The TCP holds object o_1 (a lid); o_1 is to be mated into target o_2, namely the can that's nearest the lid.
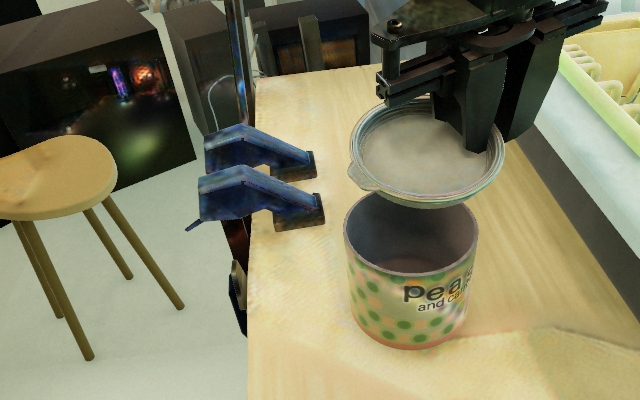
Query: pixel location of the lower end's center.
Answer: (423, 157)
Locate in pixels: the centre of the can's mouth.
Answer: (409, 225)
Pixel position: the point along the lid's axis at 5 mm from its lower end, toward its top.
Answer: (424, 149)
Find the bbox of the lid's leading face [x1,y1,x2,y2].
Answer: [357, 113, 492, 209]
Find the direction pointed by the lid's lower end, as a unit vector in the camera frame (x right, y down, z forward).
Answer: [0.08, 0.64, 0.76]
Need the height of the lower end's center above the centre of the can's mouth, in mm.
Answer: 33.8 mm
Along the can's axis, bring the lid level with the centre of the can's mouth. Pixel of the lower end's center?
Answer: (421, 214)
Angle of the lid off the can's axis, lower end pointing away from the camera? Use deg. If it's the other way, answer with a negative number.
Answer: +10
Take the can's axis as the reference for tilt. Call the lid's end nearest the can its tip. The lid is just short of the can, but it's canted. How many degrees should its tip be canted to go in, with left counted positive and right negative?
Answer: -2°
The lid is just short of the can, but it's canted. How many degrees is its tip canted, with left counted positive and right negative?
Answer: +2°
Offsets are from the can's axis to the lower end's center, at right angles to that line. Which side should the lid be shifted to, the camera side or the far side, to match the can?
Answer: The camera side, 7.8 mm.
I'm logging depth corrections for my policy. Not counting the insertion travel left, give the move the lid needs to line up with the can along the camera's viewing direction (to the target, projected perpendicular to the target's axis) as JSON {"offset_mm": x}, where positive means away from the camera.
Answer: {"offset_mm": -7.8}
